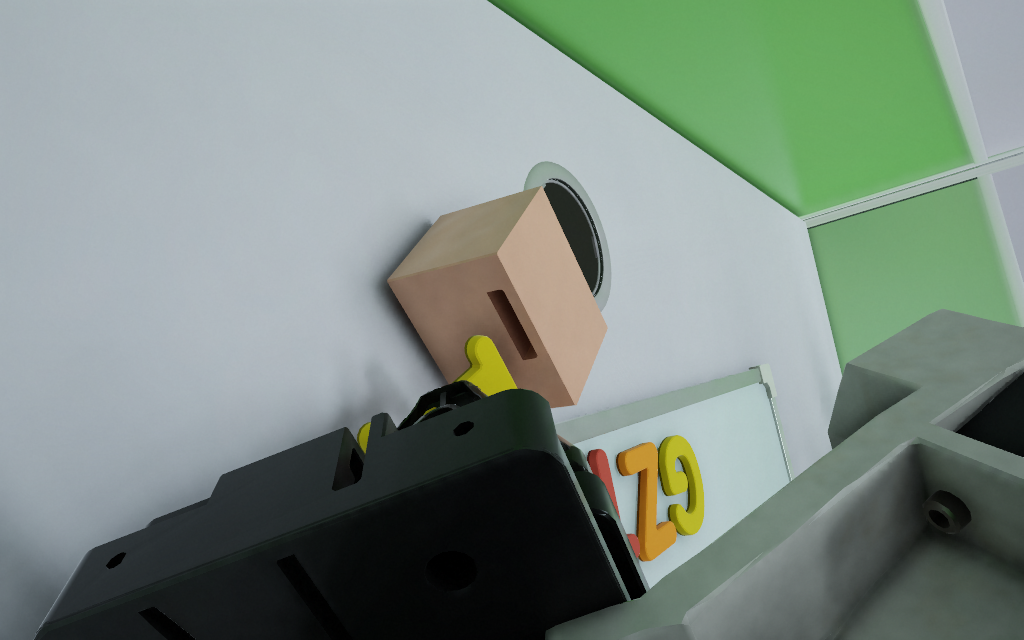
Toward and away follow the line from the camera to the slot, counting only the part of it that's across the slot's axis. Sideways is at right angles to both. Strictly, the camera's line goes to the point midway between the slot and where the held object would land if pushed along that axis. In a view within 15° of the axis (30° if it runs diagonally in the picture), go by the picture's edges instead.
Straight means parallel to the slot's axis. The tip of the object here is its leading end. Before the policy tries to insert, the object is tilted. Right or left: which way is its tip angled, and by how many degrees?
Right, 16 degrees
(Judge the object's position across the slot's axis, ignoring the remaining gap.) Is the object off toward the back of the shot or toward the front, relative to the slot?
Toward the back
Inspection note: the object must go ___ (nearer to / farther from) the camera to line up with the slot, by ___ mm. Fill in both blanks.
Nearer to, 0.8 mm
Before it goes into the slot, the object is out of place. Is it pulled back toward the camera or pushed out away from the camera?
Pushed out
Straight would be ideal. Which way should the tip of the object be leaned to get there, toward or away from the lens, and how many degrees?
Away from the lens, 13°
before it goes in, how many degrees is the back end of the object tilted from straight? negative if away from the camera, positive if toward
-13°
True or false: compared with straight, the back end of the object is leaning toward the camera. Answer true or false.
false
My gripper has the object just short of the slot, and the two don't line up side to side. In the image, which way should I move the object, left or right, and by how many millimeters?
Left, 2.8 mm
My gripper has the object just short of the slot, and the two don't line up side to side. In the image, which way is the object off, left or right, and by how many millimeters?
Right, 2.8 mm
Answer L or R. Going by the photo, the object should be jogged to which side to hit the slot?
L
